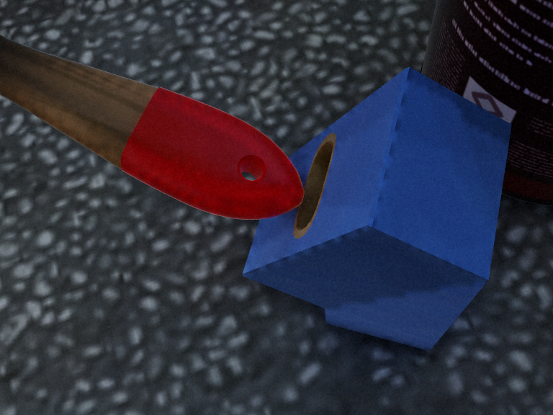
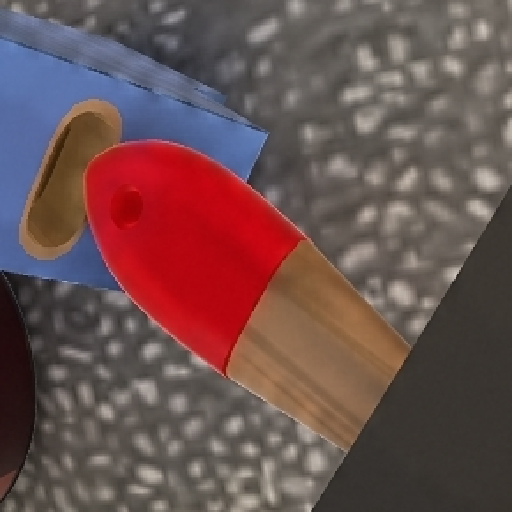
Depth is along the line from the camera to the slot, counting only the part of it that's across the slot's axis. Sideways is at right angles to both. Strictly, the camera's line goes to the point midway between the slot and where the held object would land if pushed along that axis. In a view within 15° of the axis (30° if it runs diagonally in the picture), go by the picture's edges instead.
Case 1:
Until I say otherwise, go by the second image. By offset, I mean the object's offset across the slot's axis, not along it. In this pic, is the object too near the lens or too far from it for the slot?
Too far

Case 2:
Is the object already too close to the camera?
No

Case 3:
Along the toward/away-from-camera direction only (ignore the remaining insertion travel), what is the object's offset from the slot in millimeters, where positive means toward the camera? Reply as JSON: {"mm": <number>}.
{"mm": -2}

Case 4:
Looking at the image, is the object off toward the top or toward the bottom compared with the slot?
It's off toward the top of the image.

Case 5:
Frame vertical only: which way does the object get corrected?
Toward the bottom

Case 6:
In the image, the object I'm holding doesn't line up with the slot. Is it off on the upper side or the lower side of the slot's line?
upper

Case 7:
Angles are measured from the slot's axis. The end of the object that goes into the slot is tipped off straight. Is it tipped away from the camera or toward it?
toward

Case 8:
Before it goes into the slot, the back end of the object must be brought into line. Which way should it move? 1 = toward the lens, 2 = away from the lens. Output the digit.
1

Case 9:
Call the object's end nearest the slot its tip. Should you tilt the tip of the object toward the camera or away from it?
away
